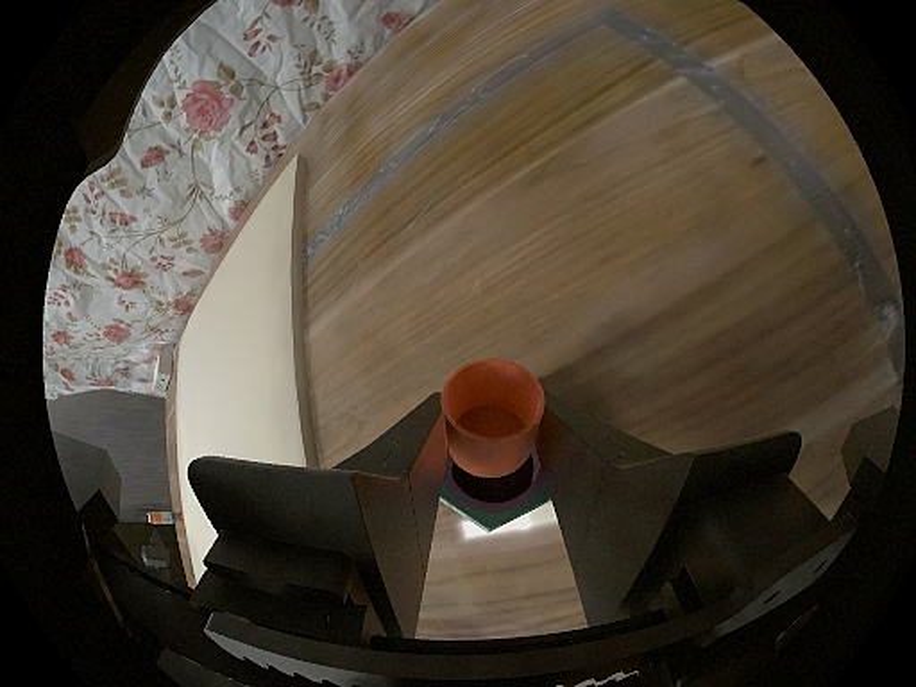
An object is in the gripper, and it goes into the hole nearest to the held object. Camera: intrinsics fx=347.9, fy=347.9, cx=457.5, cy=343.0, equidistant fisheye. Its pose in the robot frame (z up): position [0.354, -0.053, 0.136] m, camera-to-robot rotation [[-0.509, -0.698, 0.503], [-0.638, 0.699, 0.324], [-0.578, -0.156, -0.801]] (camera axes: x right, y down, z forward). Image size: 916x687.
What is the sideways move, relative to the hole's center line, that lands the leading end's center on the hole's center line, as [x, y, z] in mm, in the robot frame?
[-4.7, 0.7, 0.6]
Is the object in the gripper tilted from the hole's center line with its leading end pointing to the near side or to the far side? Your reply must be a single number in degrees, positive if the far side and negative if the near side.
-11
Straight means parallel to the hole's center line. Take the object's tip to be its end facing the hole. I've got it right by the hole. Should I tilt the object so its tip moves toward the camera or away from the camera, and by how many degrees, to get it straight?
Tip away from the camera, 11°
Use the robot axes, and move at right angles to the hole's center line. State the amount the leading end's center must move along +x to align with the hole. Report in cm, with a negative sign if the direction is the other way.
-0.5
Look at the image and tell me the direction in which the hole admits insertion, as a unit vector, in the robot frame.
[0.00, 0.61, -0.79]
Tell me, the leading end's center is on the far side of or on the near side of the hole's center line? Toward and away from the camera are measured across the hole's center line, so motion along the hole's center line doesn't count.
Far side
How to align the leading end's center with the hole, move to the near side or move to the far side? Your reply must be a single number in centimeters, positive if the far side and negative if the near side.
-0.4
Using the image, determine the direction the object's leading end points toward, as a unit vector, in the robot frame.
[-0.15, 0.70, -0.70]
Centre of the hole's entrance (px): [494, 458]
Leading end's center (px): [489, 440]
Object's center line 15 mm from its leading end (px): [491, 416]
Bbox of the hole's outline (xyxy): [448, 416, 539, 503]
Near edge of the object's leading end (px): [485, 479]
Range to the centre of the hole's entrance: 12.3 cm
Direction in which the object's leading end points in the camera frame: [0.03, 0.70, 0.71]
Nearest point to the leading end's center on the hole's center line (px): [495, 452]
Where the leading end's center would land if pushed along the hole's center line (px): [489, 446]
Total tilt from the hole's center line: 11°
